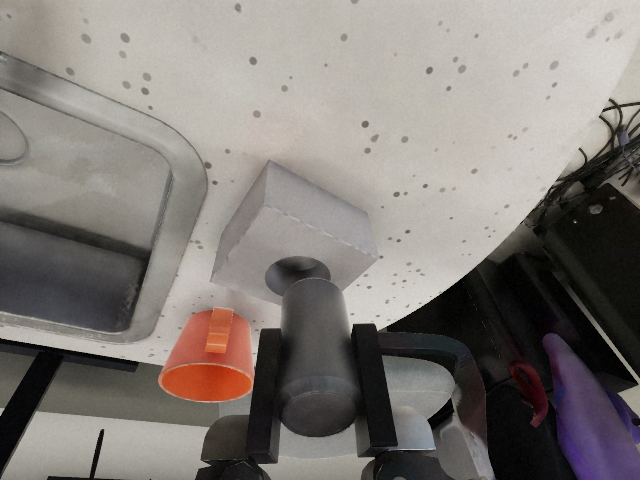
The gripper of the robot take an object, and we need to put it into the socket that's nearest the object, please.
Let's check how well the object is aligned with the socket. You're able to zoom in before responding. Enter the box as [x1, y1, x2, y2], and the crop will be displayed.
[140, 180, 440, 480]
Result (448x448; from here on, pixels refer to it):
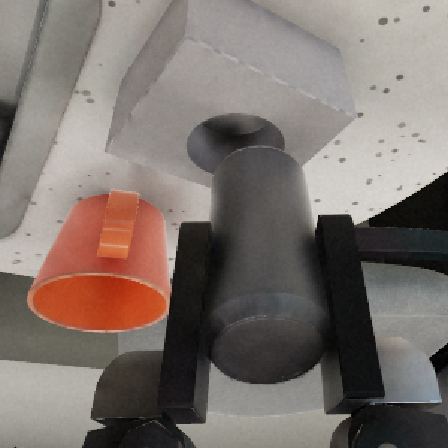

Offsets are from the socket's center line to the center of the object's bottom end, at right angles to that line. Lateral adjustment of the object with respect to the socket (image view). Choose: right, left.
Left

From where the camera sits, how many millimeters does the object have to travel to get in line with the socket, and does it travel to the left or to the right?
7 mm, to the left

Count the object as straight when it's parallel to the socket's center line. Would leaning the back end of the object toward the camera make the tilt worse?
Yes

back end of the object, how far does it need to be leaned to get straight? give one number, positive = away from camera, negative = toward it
+14°

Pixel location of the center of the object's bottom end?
(258, 177)

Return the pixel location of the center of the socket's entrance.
(235, 147)

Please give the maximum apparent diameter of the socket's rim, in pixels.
98

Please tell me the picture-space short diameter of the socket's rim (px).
64

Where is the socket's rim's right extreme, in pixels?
(284, 145)

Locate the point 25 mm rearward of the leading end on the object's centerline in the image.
(261, 240)

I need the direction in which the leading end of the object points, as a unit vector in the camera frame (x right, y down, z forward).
[-0.05, -0.48, 0.88]

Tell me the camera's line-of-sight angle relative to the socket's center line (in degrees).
50

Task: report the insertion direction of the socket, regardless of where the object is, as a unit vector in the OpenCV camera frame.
[-0.06, -0.68, 0.73]

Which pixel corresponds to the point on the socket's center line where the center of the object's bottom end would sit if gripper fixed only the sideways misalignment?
(236, 174)

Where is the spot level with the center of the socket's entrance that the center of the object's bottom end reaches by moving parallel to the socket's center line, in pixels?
(257, 150)
